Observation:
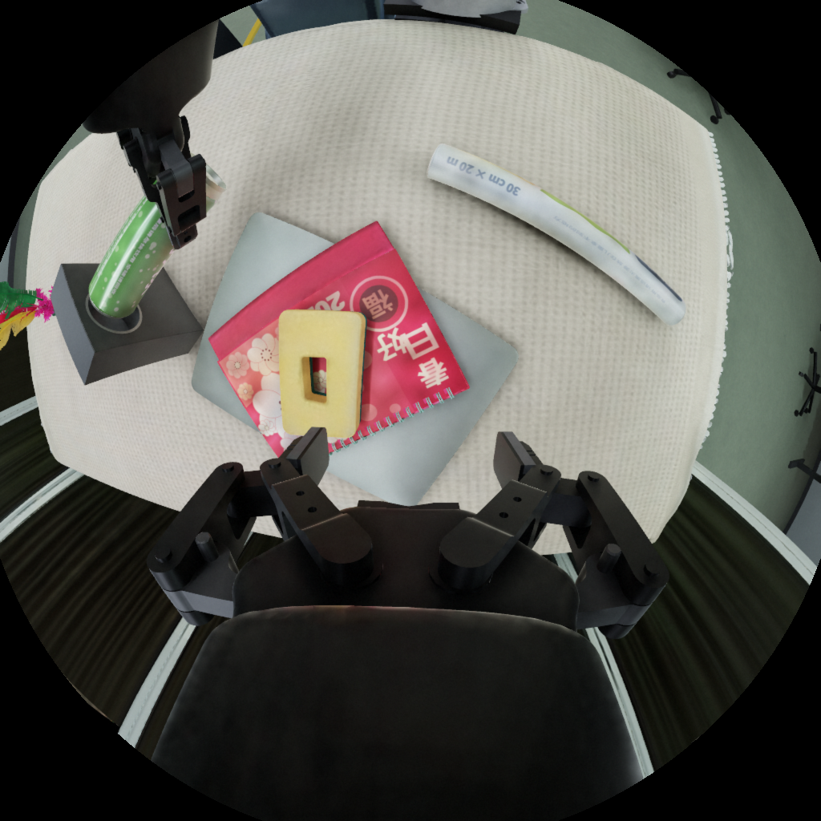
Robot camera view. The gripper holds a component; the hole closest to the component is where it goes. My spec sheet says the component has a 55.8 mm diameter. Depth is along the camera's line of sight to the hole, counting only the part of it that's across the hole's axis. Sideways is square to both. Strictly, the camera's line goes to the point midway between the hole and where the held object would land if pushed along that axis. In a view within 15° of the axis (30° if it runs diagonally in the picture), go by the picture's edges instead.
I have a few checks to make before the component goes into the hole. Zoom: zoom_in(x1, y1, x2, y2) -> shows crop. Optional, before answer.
zoom_in(10, 100, 290, 380)
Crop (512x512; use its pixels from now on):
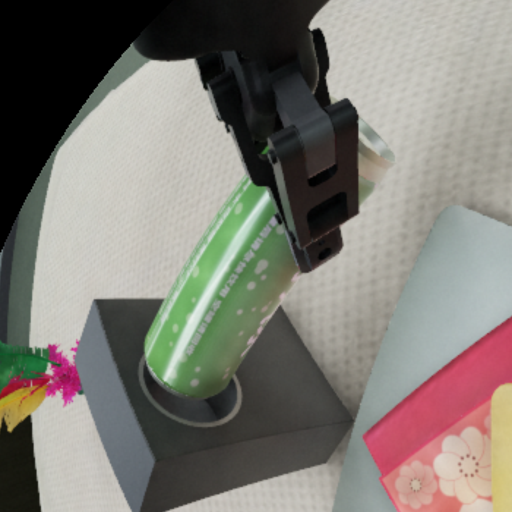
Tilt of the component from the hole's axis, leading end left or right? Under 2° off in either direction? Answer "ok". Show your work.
Leading end at (183, 367)
50 mm back along its center line: (228, 288)
If it were straight, that would be at (223, 287)
The difference has a component of 5.5 px right
At about 1.81 px/mm, that's 5.5 / 1.81 = 3.0 mm
Its rear end leans asin(3.0 / 50) = 3° that way, so its leading end points left
Final answer: left
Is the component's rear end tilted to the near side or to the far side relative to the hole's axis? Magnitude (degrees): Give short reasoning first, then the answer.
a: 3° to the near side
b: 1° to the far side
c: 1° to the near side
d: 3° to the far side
If it were straight, the component would be seen about 55° from end-on
It's seen about 56° from end-on
Its rear end leans 56 - 55 = 1° to the far side, so its leading end points to the near side
Final answer: b
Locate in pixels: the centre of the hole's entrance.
(191, 381)
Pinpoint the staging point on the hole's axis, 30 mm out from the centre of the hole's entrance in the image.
(213, 334)
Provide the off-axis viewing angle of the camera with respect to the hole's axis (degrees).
54°
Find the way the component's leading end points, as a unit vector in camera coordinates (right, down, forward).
[-0.80, 0.58, 0.16]
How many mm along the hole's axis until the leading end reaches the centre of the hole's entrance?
2.3 mm
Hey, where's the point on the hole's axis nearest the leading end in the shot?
(193, 377)
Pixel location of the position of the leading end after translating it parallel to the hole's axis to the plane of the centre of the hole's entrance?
(181, 371)
